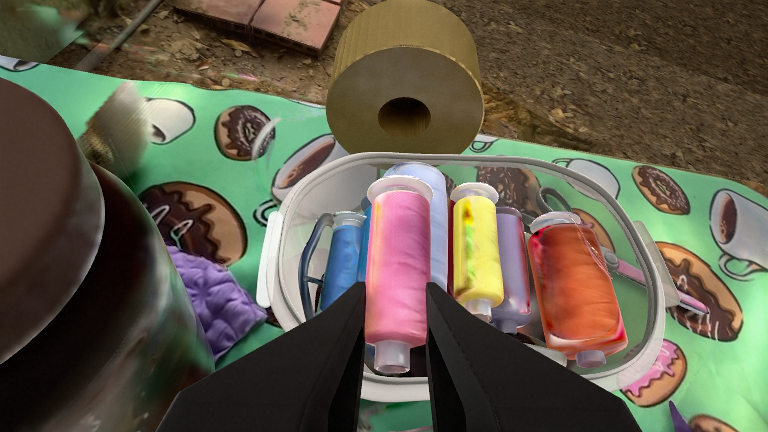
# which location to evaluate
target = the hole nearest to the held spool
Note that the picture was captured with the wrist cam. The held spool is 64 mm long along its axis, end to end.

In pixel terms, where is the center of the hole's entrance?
(404, 118)
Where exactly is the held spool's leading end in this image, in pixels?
(400, 193)
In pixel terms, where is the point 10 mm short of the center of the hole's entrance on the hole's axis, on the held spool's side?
(403, 131)
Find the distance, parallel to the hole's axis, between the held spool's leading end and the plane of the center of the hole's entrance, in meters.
0.0640 m
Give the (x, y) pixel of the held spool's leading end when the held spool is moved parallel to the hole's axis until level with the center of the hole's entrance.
(403, 89)
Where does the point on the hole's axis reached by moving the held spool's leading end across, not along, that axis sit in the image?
(401, 220)
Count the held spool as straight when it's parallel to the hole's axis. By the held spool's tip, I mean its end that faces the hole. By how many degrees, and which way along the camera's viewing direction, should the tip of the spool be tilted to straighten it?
5° away from the camera
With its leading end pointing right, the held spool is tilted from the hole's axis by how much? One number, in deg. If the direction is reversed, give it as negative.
0
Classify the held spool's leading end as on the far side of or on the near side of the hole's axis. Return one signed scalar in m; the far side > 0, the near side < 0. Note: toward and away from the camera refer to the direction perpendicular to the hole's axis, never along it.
-0.0169
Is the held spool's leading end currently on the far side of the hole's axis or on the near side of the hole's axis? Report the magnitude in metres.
0.0169 m to the near side
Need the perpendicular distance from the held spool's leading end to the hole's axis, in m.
0.0169
